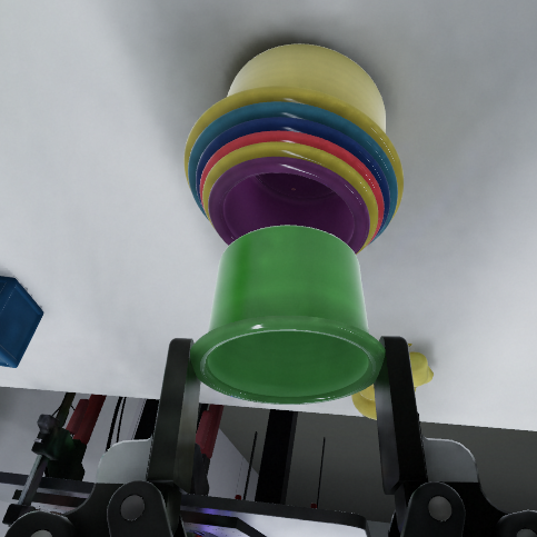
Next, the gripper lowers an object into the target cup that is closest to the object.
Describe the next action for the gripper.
Tilt the object's rear end 8.0 degrees left, pivoting on its leading end. Shift the object 3.2 mm left and 9.2 mm away from the camera. Then slide it straight in.
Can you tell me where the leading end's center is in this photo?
(289, 266)
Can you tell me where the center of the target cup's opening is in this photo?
(287, 225)
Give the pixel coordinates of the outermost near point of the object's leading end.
(298, 221)
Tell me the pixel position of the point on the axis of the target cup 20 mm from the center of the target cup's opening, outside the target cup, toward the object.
(278, 269)
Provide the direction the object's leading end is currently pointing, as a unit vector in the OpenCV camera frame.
[0.00, -0.85, 0.53]
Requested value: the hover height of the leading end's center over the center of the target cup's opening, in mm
24.5 mm
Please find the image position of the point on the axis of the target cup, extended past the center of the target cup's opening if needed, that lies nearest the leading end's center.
(276, 280)
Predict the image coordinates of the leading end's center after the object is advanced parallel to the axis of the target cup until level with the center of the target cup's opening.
(299, 210)
